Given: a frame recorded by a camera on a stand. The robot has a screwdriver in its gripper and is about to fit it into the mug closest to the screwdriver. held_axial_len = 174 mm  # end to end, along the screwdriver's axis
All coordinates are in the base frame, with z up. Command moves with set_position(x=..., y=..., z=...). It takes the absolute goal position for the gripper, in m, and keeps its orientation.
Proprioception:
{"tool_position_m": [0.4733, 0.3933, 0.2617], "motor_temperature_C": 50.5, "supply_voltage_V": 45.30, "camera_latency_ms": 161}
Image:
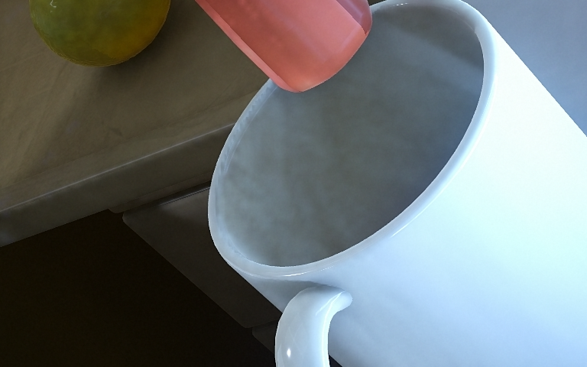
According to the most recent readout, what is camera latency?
161 ms
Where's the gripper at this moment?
[0.4733, 0.3933, 0.2617]
